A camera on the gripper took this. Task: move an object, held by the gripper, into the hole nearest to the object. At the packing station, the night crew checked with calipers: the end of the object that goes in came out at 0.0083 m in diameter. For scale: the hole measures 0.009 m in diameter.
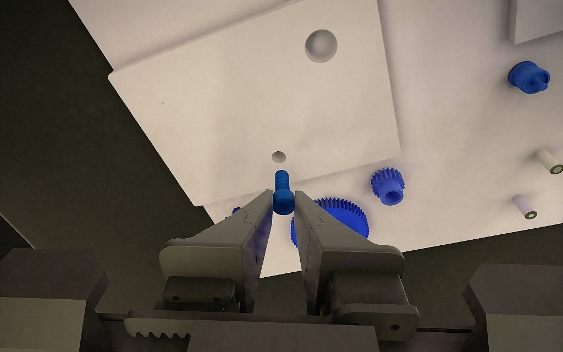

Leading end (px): (281, 175)
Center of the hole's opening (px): (278, 157)
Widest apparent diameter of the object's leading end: 14 px
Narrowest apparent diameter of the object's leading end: 11 px
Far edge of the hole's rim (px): (278, 163)
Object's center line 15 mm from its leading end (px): (282, 191)
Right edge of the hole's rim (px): (285, 158)
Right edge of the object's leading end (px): (288, 175)
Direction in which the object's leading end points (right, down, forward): [-0.03, -0.61, 0.79]
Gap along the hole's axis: 21 mm
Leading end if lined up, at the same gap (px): (277, 177)
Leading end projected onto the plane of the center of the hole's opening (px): (283, 155)
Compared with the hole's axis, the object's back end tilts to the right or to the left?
Right
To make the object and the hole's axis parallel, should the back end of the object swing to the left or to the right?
Left
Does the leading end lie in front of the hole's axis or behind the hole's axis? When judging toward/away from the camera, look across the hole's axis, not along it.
In front
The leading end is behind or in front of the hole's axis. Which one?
In front
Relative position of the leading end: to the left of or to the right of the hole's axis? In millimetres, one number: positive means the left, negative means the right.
-3
